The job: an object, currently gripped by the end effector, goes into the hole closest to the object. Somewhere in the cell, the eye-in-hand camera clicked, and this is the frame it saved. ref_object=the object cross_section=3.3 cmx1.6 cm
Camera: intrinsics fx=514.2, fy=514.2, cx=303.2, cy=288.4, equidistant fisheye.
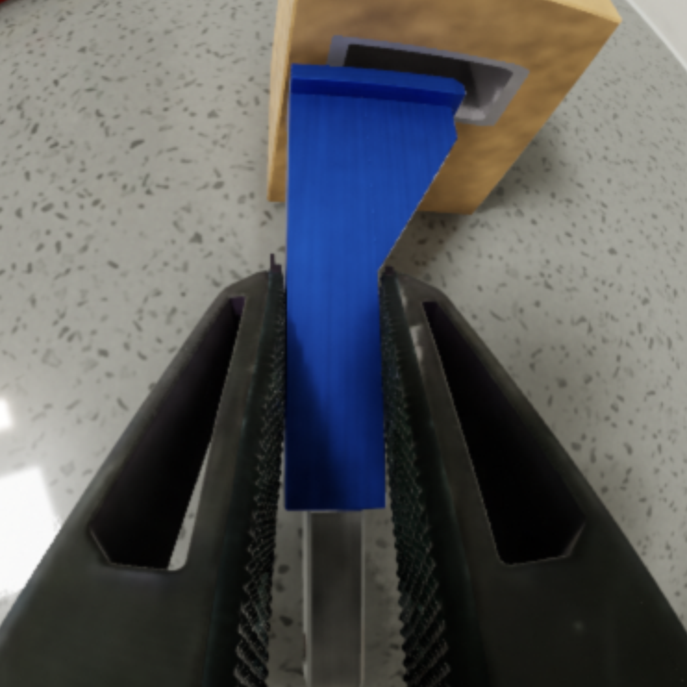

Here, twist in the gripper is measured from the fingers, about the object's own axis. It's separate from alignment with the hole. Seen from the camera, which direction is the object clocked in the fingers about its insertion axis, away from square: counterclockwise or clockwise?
clockwise

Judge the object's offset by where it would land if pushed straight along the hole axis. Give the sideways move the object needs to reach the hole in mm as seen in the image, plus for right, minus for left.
+10.4 mm

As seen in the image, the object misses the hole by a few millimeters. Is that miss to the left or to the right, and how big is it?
To the left, 10.4 mm

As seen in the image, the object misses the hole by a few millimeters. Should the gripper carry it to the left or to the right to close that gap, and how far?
To the right, 10.4 mm

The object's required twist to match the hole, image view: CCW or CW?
CW

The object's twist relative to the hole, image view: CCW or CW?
CCW
